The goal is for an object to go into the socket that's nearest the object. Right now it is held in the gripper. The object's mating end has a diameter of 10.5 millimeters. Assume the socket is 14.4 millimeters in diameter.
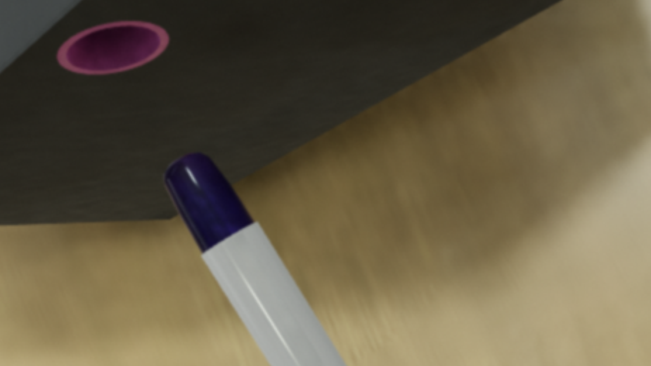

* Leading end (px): (179, 158)
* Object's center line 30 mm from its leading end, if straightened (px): (234, 342)
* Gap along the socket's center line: 18.6 mm
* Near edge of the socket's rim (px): (106, 28)
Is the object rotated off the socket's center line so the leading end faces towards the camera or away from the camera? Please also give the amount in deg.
Towards, 8 degrees
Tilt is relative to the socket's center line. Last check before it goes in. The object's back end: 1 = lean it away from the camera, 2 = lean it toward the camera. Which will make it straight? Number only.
2
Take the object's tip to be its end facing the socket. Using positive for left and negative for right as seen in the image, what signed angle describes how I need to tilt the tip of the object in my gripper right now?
-16°
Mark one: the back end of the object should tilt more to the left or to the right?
left
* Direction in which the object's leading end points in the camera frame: [-0.51, -0.85, -0.14]
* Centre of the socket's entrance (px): (114, 49)
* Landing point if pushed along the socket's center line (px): (146, 47)
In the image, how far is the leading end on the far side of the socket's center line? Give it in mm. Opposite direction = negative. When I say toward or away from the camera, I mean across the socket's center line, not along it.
1.7
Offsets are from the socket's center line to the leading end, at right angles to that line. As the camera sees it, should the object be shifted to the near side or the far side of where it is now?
the near side
